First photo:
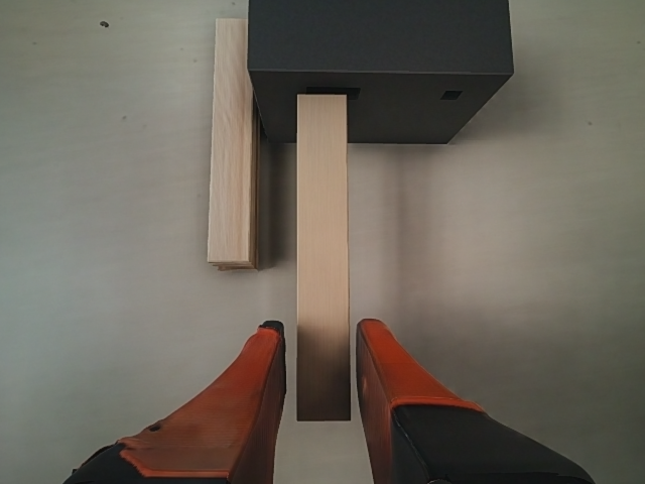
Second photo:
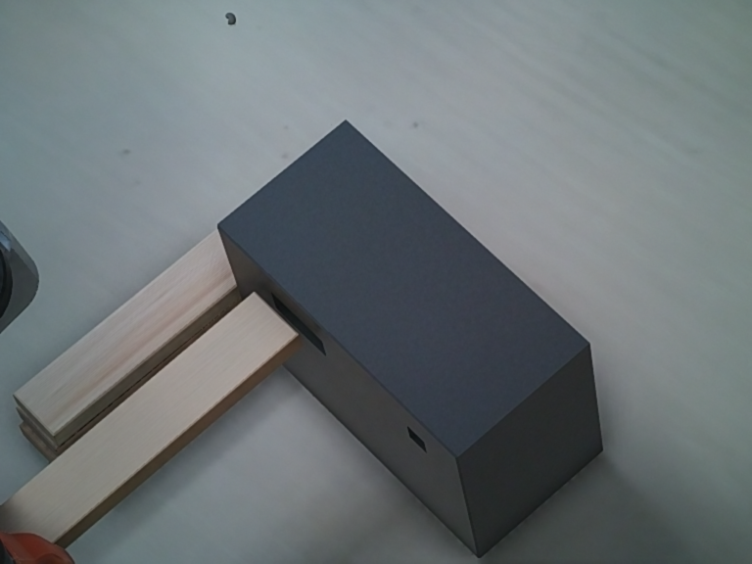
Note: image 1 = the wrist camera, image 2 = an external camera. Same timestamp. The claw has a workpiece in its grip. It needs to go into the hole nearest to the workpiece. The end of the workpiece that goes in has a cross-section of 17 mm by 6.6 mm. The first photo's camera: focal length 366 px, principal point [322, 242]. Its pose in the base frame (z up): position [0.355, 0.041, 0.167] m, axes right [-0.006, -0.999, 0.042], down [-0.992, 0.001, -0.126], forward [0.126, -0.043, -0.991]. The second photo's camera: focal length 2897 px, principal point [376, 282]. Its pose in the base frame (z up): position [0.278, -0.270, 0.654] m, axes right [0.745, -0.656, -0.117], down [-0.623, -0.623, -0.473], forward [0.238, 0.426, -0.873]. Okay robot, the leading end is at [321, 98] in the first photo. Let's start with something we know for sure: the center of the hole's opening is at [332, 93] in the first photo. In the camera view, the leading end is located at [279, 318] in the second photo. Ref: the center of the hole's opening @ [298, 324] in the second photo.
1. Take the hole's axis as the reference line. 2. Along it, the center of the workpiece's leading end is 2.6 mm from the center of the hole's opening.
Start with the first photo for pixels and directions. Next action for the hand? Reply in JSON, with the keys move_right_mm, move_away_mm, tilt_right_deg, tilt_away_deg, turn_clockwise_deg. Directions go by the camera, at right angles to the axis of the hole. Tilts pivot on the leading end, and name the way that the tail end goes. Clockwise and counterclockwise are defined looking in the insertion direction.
{"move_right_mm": 3.8, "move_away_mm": 1.8, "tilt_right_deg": 0, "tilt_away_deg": -1, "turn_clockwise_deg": 1}
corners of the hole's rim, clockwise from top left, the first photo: [305, 86], [361, 87], [357, 100], [305, 99]
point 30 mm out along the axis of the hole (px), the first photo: [333, 175]
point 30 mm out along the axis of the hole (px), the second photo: [203, 403]
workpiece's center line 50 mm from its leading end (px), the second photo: [120, 452]
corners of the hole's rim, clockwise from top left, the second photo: [270, 291], [322, 341], [327, 357], [276, 308]
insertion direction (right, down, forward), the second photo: [0.75, -0.62, 0.24]
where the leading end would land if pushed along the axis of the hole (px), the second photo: [287, 311]
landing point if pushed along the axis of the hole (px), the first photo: [321, 91]

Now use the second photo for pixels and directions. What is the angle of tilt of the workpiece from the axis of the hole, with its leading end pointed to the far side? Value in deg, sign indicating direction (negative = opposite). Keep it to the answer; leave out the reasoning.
-1.1
